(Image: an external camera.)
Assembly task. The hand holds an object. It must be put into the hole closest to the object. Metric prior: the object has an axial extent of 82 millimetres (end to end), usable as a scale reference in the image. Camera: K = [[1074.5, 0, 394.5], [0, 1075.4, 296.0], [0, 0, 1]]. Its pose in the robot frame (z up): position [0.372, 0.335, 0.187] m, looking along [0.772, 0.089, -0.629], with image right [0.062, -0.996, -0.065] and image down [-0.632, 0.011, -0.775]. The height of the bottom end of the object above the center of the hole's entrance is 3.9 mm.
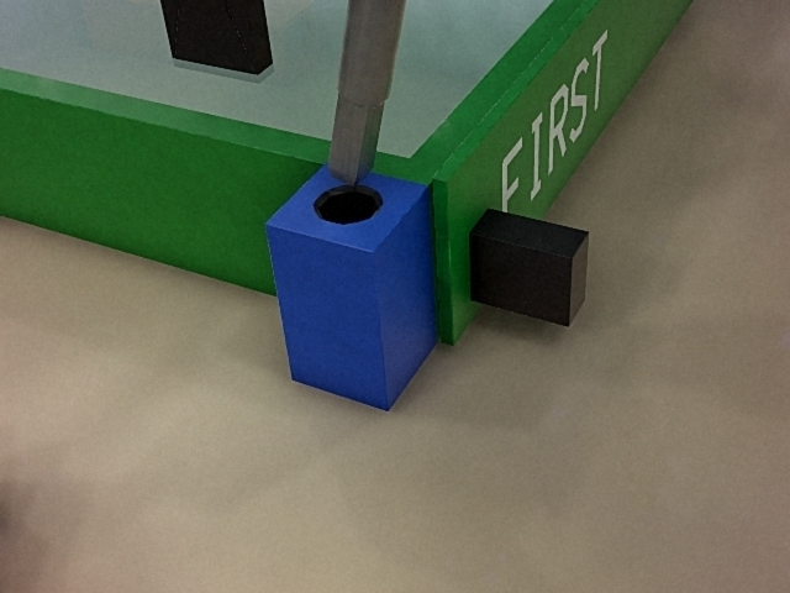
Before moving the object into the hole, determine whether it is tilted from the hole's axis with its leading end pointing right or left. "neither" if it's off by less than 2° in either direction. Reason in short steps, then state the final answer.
Leading end at (348, 177)
30 mm back along its center line: (368, 57)
If it were straight, that would be at (335, 58)
The difference has a component of 32.5 px right
At about 4.68 px/mm, that's 32.5 / 4.68 = 6.9 mm
Its upper end leans asin(6.9 / 30) = 13° that way, so its leading end points left
=> Left
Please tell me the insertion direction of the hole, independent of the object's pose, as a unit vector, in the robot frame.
[0.00, 0.00, -1.00]
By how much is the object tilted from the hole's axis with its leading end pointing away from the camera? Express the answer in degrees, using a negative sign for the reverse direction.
-2
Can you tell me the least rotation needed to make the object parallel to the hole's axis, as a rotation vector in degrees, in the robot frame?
[-13, -4, 0]
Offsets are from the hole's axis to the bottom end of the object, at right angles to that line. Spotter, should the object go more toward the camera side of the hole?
Yes
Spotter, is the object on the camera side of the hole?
No
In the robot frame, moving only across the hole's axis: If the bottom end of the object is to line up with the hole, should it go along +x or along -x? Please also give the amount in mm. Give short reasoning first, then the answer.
Move right ≈ -0.8 mm, along [0.16, -0.99, 0.00]
Move farther from the camera ≈ -5.0 mm, along [0.99, 0.16, 0.00]
x: -0.8 × 0.16 + -5.0 × 0.99 = -5.1 mm
=> -x, 5.1 mm
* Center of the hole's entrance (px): (348, 203)
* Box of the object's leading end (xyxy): [328, 166, 369, 188]
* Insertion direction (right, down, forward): [0.06, 0.77, 0.63]
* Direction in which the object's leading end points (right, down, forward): [-0.16, 0.80, 0.58]
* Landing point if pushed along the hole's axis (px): (350, 191)
